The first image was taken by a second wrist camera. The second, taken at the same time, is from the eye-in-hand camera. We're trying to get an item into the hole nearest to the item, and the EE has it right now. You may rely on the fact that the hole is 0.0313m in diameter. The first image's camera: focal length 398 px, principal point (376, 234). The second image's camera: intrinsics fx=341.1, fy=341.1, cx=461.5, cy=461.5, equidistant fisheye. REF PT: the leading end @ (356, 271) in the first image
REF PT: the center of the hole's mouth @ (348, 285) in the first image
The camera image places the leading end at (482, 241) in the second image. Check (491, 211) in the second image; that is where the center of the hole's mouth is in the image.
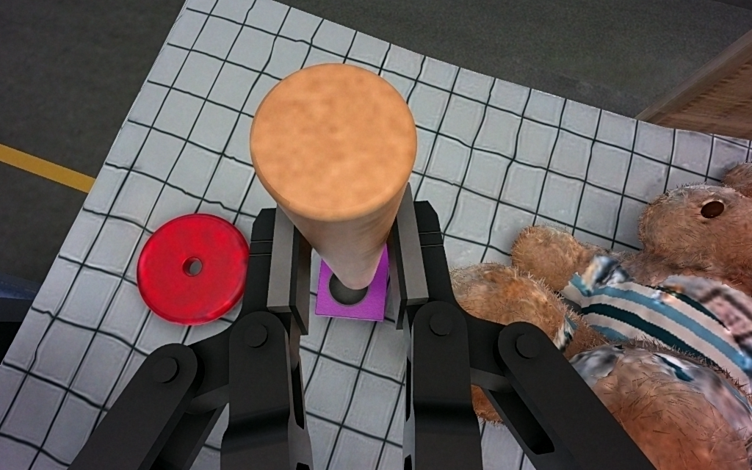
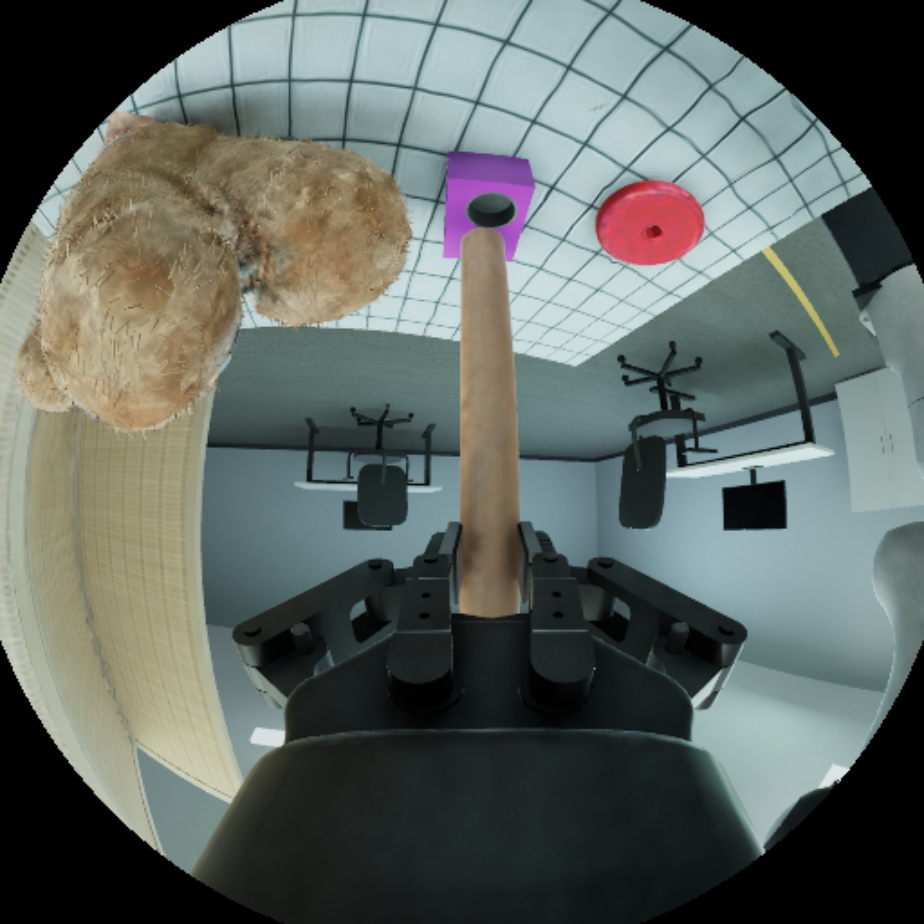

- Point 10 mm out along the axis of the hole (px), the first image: (348, 283)
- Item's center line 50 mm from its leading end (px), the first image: (355, 263)
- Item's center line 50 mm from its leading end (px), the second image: (485, 299)
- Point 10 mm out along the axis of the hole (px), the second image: (492, 220)
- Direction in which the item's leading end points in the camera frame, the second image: [0.00, -0.98, 0.19]
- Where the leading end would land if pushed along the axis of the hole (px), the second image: (481, 219)
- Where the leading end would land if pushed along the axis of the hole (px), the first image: (356, 275)
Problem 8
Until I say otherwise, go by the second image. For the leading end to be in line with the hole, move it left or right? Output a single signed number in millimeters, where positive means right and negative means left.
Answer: +7.2
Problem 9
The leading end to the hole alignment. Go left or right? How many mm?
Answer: Right, 7.2 mm
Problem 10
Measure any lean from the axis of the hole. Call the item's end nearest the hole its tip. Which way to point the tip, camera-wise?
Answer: Toward the camera.
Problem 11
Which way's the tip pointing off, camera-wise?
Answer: Away from the camera.
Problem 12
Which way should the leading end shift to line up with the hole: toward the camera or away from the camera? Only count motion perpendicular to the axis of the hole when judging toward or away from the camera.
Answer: Toward
